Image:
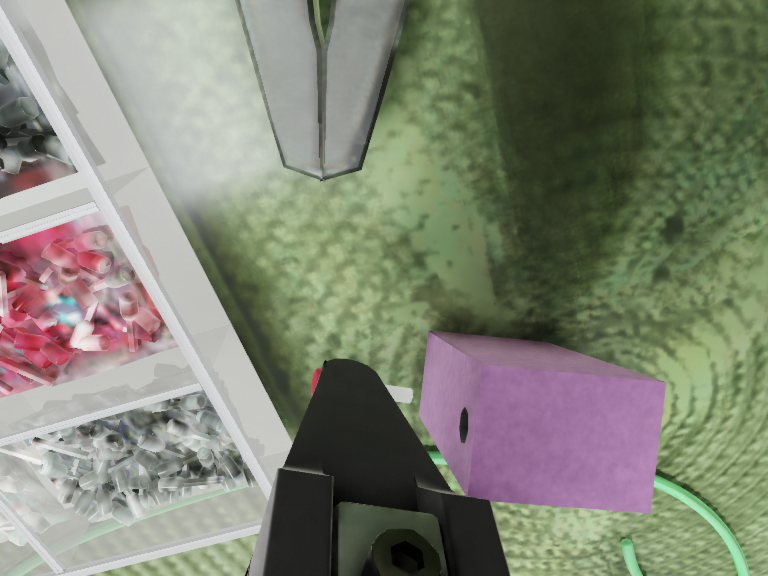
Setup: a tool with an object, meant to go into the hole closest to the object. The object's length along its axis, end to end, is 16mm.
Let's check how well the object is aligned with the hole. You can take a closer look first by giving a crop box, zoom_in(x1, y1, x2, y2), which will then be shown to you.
zoom_in(250, 250, 500, 500)
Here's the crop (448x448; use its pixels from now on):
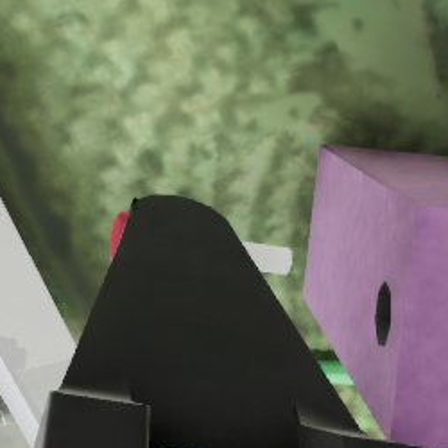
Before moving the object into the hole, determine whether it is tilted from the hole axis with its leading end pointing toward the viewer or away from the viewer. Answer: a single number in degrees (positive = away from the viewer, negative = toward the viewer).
12
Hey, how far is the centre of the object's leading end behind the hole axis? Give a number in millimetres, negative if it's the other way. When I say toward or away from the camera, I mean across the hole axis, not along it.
2.1
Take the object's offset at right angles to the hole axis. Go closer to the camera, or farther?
Closer.
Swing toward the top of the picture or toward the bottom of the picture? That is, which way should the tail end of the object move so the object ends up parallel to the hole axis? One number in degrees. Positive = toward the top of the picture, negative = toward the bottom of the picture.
-3
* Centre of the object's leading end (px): [288, 262]
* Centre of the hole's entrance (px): [383, 314]
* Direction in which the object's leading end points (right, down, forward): [0.94, 0.19, 0.28]
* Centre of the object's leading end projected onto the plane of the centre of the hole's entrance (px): [379, 271]
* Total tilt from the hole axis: 12°
